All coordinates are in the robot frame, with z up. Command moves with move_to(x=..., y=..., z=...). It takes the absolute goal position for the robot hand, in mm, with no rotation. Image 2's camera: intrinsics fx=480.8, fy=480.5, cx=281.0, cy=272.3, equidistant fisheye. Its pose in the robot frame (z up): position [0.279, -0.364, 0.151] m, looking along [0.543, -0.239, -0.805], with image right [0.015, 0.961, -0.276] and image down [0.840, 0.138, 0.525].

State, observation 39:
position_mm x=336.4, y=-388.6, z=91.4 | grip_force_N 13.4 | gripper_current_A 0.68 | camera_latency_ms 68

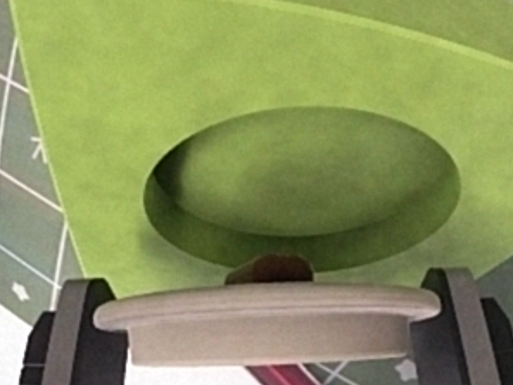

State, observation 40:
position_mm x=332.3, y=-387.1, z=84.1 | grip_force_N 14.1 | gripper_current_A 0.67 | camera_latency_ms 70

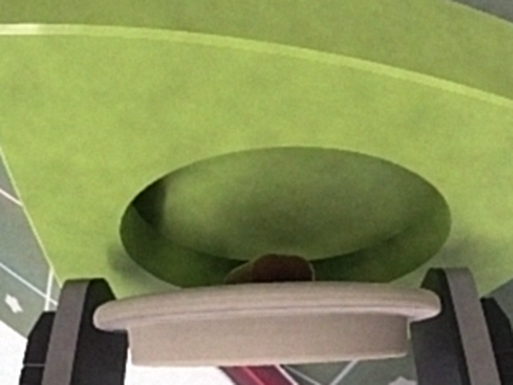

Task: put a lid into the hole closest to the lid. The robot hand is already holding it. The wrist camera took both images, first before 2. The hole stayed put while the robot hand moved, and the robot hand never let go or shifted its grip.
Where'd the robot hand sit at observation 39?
x=336.4, y=-388.6, z=91.4
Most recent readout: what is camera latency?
70 ms
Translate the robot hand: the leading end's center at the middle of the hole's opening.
move_to(x=332.3, y=-384.8, z=77.9)
